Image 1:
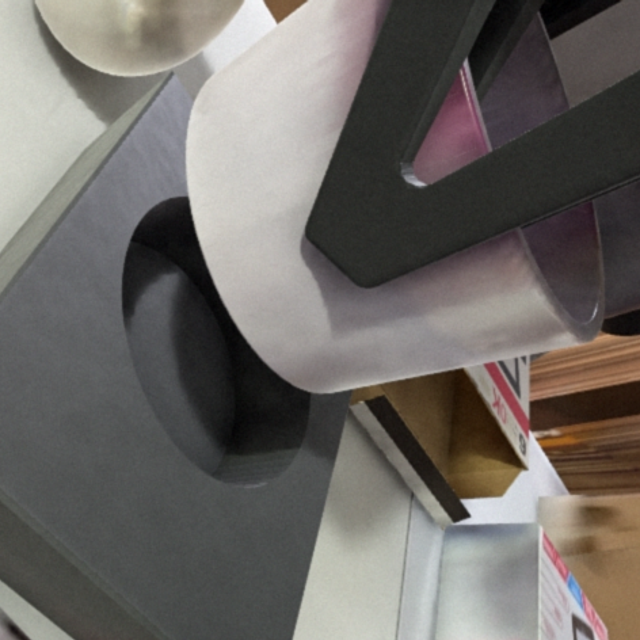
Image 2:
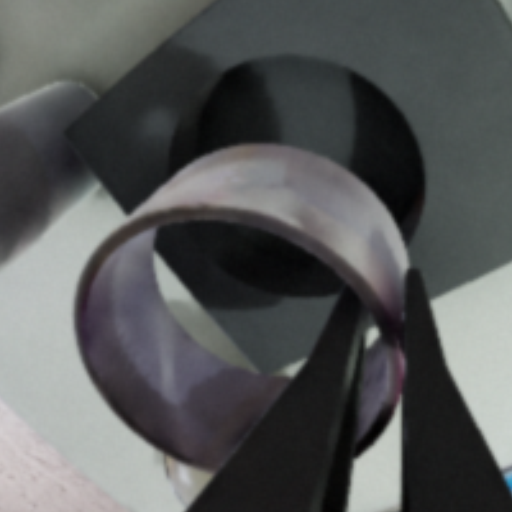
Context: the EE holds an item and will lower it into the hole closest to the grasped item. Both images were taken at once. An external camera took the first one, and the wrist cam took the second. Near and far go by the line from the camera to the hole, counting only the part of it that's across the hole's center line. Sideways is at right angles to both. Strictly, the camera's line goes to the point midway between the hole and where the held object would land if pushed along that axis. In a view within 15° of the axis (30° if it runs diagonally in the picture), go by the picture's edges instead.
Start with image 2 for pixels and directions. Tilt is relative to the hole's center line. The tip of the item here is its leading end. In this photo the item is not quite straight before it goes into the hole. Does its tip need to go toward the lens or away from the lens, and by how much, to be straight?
Toward the lens, 2°
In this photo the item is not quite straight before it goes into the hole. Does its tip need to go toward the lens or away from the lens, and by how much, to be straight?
Toward the lens, 2°
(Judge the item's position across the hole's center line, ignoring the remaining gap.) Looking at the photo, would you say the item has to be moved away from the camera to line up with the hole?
No
